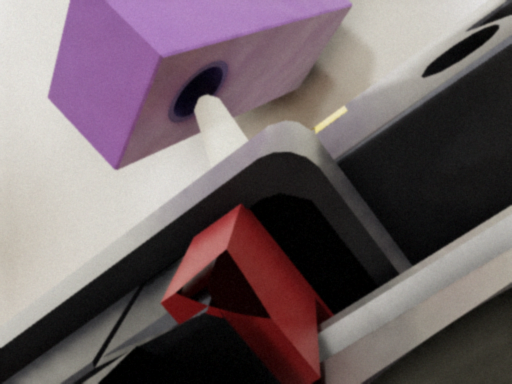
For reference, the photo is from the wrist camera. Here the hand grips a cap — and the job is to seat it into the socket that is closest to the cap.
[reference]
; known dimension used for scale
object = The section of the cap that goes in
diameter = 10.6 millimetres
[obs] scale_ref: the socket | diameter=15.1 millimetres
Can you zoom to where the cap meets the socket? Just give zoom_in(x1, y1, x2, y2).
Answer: zoom_in(120, 30, 270, 180)
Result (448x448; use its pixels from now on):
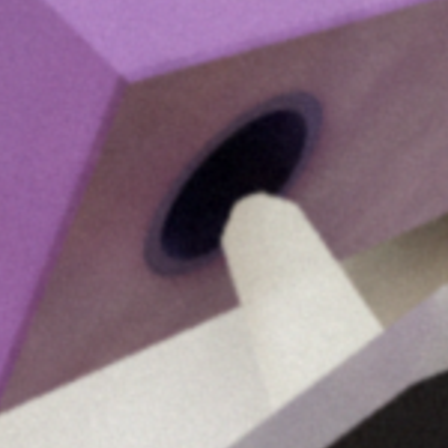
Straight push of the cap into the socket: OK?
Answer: No. Tilt the cap's rear end 18 deg toward the top of the picture and 4 deg away from the viewer, pivoting on its leading end. Then slide it straight in.
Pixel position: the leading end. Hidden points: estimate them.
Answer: (249, 204)
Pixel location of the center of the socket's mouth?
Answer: (235, 187)
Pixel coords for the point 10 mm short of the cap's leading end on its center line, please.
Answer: (303, 314)
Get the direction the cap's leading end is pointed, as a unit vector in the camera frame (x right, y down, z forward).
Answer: [-0.43, -0.87, 0.23]
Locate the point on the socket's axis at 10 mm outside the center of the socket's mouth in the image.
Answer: (323, 273)
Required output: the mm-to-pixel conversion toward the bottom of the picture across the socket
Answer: 12.9
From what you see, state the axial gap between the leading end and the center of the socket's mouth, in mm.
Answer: 2.0 mm
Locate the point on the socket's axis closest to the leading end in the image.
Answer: (252, 204)
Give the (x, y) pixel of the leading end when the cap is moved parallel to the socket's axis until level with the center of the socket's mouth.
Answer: (232, 187)
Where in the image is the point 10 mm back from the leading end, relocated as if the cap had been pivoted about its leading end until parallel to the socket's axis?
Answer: (338, 291)
